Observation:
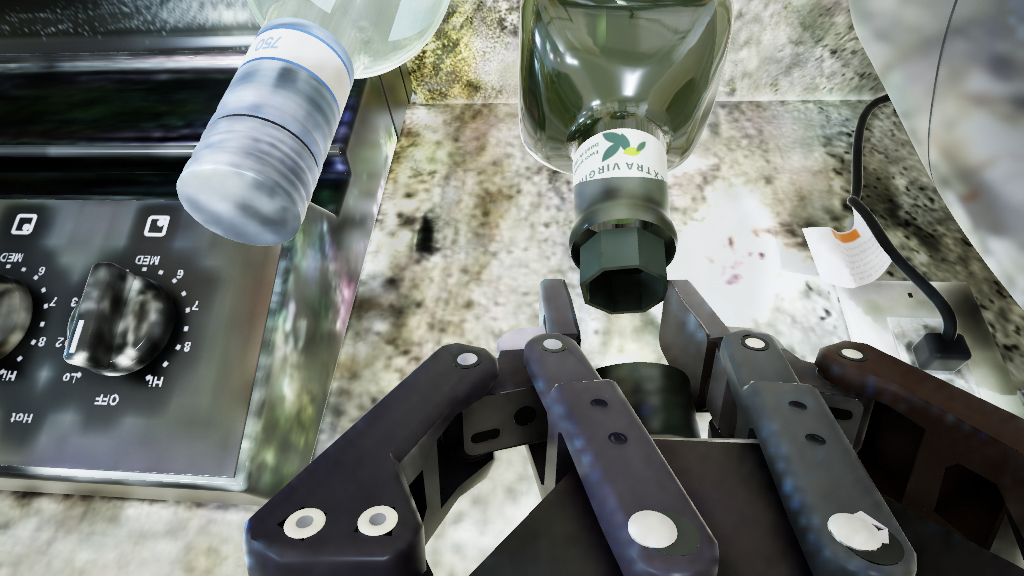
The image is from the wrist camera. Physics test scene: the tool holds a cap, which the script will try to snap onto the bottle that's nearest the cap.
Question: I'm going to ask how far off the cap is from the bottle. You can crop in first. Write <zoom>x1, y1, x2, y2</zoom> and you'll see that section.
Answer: <zoom>490, 180, 770, 460</zoom>
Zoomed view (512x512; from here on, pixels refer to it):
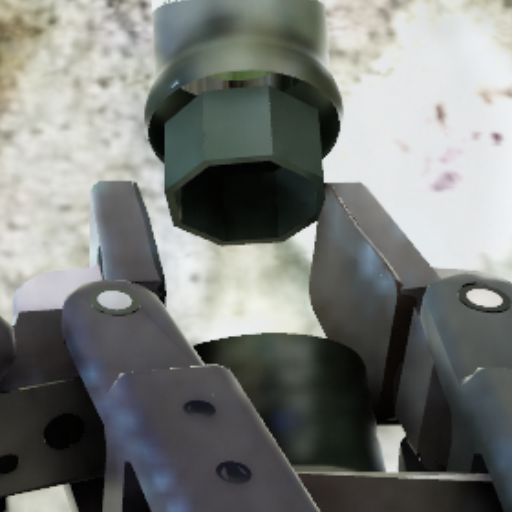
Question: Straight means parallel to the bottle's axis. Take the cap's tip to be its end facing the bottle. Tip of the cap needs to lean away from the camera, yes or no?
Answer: Yes
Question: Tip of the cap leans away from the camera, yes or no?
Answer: No
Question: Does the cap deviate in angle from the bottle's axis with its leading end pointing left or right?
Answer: left
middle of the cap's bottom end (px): (251, 379)
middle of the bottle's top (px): (245, 203)
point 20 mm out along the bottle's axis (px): (250, 317)
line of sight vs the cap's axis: 68 deg
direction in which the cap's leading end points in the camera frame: [-0.02, -0.84, 0.54]
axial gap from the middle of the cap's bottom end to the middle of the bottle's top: 29.8 mm
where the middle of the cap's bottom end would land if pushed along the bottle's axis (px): (244, 204)
